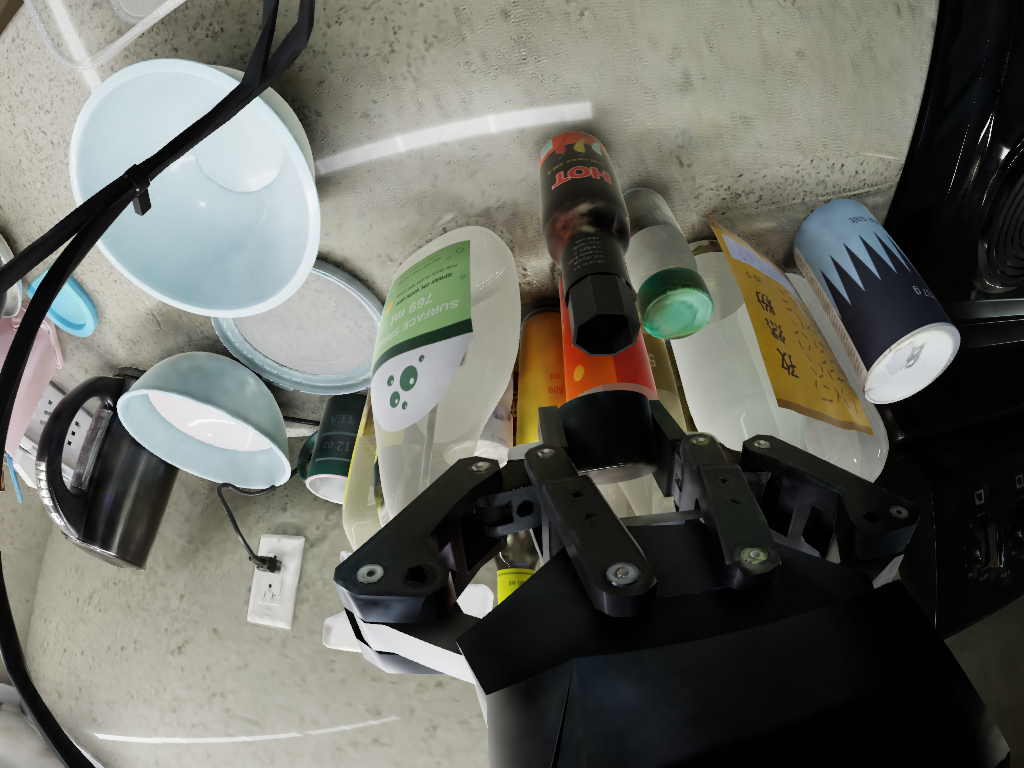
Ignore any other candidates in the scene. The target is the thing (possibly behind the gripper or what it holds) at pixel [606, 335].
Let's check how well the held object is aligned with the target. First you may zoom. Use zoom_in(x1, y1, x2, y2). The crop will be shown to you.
zoom_in(450, 270, 720, 540)
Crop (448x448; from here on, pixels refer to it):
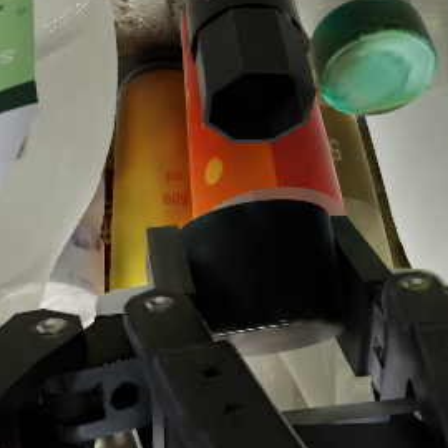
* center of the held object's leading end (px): (252, 228)
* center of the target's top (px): (259, 108)
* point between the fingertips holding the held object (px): (246, 257)
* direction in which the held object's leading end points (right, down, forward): [-0.06, -0.92, 0.39]
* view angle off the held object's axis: 71.2°
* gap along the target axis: 33.6 mm
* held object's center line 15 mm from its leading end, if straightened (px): (260, 289)
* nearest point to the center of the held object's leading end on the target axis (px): (278, 223)
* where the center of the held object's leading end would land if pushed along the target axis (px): (236, 112)
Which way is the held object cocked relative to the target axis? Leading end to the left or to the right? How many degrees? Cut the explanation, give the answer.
0.4° left
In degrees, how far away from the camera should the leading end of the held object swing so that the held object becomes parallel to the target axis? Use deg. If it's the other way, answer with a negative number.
13.0
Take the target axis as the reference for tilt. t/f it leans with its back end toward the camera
false
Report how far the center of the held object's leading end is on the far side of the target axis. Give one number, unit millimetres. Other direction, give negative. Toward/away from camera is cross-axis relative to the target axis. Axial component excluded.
0.4
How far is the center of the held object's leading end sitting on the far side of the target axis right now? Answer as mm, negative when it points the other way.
0.4
